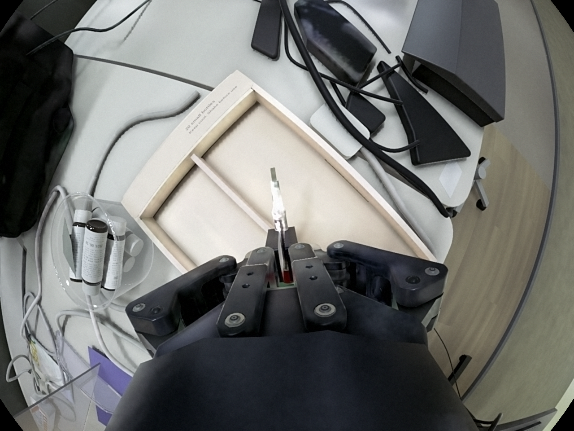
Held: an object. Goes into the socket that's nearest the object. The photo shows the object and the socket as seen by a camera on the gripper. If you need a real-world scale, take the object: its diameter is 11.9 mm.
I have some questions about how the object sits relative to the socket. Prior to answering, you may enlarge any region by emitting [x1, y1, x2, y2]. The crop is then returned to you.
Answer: [230, 210, 330, 310]
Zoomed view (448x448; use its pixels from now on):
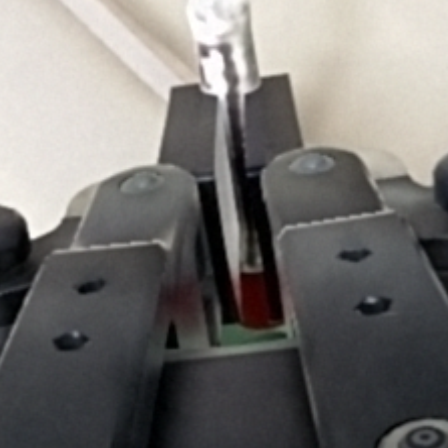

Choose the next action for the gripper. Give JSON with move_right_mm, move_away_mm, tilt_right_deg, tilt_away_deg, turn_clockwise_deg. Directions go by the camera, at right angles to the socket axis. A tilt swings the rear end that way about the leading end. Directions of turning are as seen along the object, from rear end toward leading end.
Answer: {"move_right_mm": -0.1, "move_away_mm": 3.3, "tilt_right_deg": 0, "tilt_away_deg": 0, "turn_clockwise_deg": 0}
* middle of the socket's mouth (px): (271, 353)
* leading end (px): (266, 317)
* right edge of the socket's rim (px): (309, 347)
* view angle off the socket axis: 56 degrees
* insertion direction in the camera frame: [0.13, 0.95, 0.28]
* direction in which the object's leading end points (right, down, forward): [0.13, 0.95, 0.28]
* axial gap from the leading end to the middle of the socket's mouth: 9 mm
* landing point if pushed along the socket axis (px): (273, 363)
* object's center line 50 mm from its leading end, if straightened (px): (222, 23)
